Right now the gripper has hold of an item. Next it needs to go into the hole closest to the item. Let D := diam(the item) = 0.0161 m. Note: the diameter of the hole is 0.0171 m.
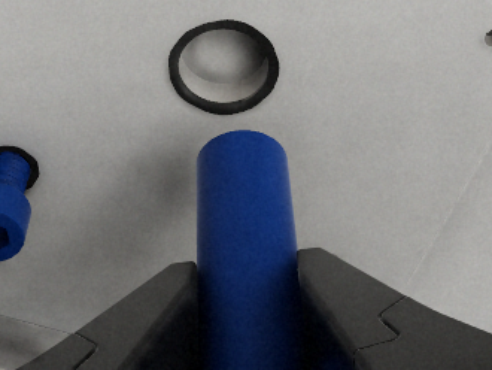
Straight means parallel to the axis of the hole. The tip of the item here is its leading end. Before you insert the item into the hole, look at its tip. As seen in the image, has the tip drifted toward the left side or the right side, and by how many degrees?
The left side, 2 degrees
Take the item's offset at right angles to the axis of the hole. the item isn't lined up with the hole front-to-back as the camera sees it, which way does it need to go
forward, toward the camera
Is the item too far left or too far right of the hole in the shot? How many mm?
Right, 3.3 mm
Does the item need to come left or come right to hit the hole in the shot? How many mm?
Left, 3.3 mm
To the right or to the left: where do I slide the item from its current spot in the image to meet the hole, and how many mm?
To the left, 3.3 mm
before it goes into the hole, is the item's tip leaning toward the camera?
yes
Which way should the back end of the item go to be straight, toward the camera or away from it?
Toward the camera, by 5°.
